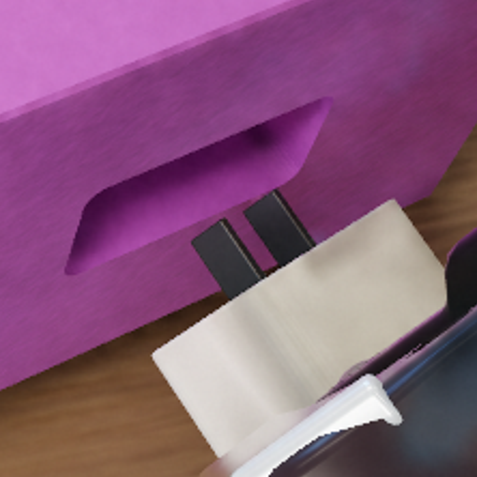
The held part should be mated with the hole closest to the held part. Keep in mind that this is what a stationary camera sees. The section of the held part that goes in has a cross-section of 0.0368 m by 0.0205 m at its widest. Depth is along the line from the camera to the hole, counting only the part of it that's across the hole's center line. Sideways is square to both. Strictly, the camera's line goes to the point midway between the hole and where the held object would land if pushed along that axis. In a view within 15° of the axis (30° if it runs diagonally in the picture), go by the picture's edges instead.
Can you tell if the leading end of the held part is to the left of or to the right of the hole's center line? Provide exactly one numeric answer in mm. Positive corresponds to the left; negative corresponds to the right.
-1.7
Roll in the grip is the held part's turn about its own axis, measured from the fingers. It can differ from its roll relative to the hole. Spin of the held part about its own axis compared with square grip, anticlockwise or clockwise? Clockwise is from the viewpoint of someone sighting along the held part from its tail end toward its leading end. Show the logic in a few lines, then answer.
Across its leading end, its midline runs from [218, 225] to [249, 202]
Square in the fingers, that would run from [223, 222] to [243, 205]
So it's rolled about 21° clockwise
=> clockwise
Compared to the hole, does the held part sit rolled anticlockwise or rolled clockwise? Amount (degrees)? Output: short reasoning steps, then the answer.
Across its leading end, its midline runs from [218, 225] to [249, 202]
Matched to the hole, that would run from [224, 221] to [242, 206]
So it's rolled about 25° clockwise
=> clockwise, 25°
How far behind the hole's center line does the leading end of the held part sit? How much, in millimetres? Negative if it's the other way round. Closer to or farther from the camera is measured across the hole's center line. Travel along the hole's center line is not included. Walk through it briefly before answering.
Leading end at [233, 213], hole at [198, 187]
Gap along the axis ≈ 6.8 mm
Pushed straight in, it lands at [204, 172]
Its miss has a component of 8.7 px toward the viewer
Scale that way ≈ 2.8 px/mm
Offset = 8.7 / 2.8 = 3.1 mm
=> -3.1
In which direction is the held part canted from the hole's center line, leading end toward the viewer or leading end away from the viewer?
toward
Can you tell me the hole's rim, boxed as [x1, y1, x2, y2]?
[60, 89, 340, 281]
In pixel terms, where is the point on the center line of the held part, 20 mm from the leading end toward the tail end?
[326, 347]
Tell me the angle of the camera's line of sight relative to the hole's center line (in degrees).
69°
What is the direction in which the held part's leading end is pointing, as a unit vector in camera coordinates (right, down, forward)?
[-0.54, -0.82, 0.21]
